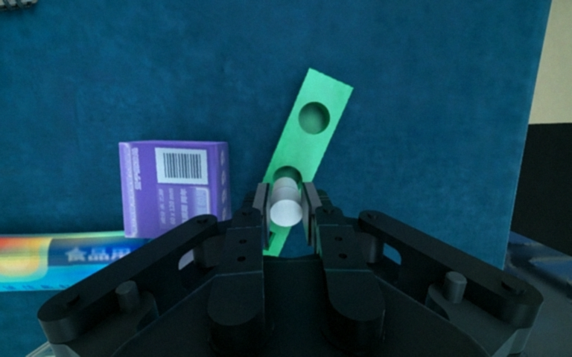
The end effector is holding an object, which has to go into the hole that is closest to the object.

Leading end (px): (285, 187)
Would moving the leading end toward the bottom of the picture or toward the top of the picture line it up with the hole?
Up
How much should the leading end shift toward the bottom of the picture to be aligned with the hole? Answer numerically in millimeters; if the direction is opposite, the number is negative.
-4
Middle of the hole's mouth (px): (287, 180)
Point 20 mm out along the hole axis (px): (288, 186)
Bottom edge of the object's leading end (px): (285, 197)
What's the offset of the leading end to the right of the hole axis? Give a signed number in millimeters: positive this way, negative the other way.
-2
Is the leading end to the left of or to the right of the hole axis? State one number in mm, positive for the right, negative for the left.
-2
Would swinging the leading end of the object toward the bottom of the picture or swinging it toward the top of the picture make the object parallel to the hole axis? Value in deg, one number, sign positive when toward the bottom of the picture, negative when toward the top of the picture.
20
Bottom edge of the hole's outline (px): (287, 195)
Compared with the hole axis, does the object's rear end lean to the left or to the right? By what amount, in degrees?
0°
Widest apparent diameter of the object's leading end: 24 px
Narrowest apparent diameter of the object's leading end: 20 px
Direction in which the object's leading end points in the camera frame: [-0.02, -0.51, 0.86]
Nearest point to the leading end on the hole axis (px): (287, 182)
